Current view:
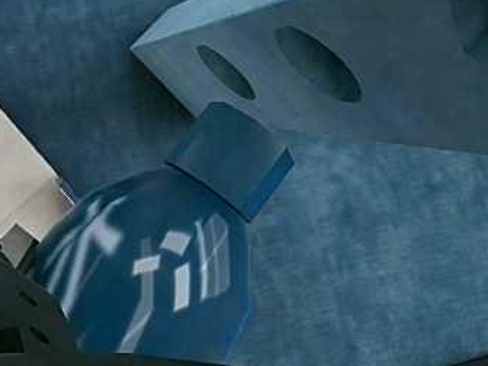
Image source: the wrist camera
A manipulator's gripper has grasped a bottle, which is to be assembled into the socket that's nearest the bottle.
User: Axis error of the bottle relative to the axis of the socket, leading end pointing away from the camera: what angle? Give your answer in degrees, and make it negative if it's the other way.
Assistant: -0.1
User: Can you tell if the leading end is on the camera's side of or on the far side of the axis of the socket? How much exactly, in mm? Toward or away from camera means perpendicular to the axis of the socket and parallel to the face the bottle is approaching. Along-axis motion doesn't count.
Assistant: 3.4 mm to the far side
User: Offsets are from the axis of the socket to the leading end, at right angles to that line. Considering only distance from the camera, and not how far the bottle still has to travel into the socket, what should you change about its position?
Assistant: Move it closer to the camera
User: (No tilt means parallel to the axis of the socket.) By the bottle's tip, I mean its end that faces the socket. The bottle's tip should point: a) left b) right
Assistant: b
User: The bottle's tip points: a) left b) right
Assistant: a
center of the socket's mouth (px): [316, 64]
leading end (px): [252, 131]
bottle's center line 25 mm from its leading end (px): [180, 228]
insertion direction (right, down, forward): [0.69, -0.70, 0.16]
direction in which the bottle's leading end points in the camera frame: [0.61, -0.77, 0.17]
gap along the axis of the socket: 19.0 mm
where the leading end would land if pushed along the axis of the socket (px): [311, 68]
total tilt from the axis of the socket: 6.3 degrees
